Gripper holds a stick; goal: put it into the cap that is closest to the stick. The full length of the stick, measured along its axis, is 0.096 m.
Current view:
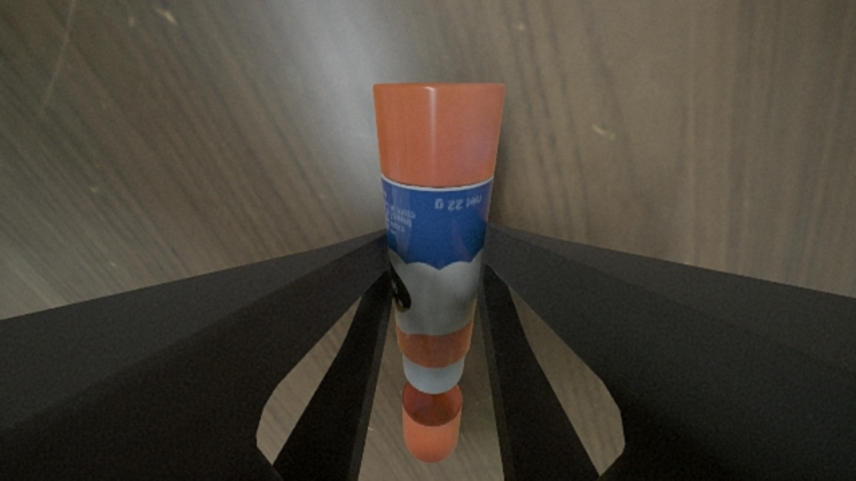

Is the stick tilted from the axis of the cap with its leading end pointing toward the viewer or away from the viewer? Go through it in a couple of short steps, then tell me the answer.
If it were straight, the stick would be seen about 43° from end-on
It's seen about 32° from end-on
Its rear end leans 43 - 32 = 11° toward the viewer, so its leading end points away from the viewer
So: Away
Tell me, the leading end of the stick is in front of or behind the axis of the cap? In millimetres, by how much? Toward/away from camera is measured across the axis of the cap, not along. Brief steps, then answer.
Leading end at (433, 362), cap at (432, 395)
Gap along the axis ≈ 22.9 mm
Pushed straight in, it lands at (432, 402)
Its miss has a component of 7.3 px toward the viewer
Scale that way ≈ 2.12 px/mm
Offset = 7.3 / 2.12 = 3.4 mm
So: In front, 3.4 mm
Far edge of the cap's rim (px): (432, 371)
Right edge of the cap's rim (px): (460, 396)
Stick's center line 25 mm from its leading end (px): (434, 321)
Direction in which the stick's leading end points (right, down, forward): [0.00, 0.85, 0.53]
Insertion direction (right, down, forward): [-0.02, 0.94, 0.35]
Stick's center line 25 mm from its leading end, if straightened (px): (434, 311)
